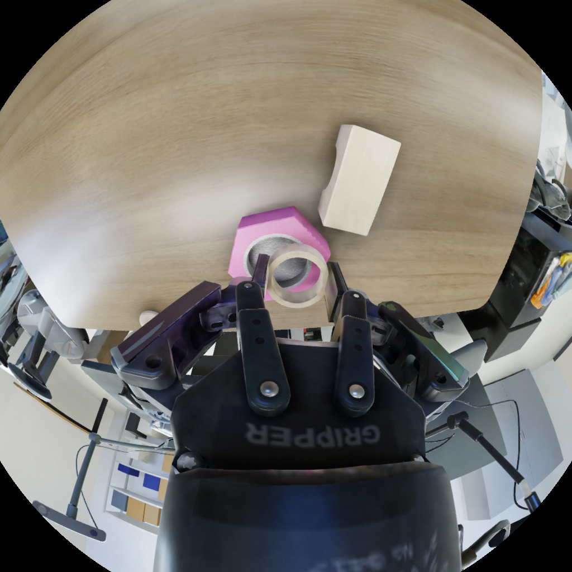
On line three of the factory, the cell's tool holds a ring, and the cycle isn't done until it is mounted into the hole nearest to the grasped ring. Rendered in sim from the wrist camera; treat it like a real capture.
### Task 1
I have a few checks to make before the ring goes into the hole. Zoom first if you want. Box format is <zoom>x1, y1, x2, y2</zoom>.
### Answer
<zoom>180, 170, 380, 370</zoom>
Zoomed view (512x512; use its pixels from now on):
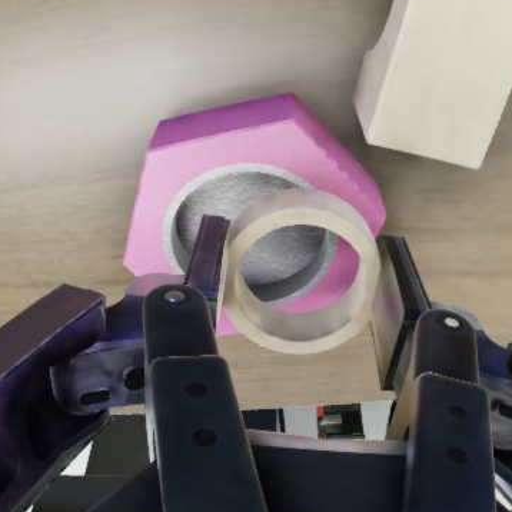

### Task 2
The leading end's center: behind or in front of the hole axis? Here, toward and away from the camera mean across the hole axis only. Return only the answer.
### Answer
behind

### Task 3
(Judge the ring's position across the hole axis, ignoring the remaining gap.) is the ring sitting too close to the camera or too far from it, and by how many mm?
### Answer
too far from the camera, 2.0 mm

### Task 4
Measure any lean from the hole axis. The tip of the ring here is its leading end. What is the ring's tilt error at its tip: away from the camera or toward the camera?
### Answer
The tip is off by 10° away from the camera.

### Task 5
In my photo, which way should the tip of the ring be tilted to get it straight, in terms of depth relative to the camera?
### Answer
Toward the camera

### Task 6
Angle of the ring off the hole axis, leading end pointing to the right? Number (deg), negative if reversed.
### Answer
1
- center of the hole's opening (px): (249, 242)
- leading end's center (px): (299, 259)
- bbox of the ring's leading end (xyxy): [222, 187, 375, 324]
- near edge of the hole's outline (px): (248, 171)
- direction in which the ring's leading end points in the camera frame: [0.02, -0.49, 0.87]
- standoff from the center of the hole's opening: 5.2 mm
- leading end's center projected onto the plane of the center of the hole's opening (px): (298, 248)
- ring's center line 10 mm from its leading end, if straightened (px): (300, 283)
